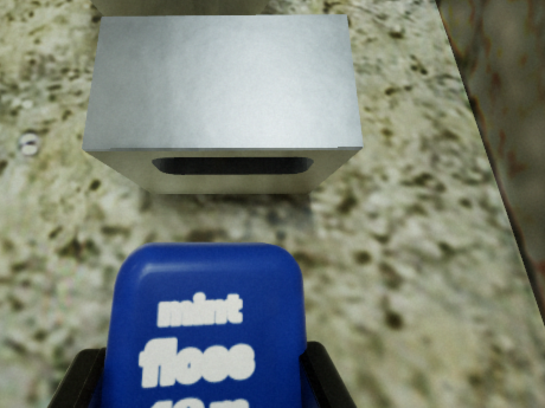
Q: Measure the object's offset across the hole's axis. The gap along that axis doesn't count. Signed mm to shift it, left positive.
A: -4.9 mm
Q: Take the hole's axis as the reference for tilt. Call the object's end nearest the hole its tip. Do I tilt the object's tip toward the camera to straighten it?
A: No.
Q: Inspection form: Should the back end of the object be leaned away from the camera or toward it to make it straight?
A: The back end should be leaned 4° toward the camera.
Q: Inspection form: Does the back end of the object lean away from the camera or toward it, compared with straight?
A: The back end leans 4° away from the camera.
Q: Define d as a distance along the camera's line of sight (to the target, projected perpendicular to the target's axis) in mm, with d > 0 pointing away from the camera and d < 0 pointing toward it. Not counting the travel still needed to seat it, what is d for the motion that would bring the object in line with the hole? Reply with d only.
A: 17.8
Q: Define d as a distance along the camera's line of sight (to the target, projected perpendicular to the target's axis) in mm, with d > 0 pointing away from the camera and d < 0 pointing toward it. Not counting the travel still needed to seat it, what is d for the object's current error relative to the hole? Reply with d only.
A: -17.8
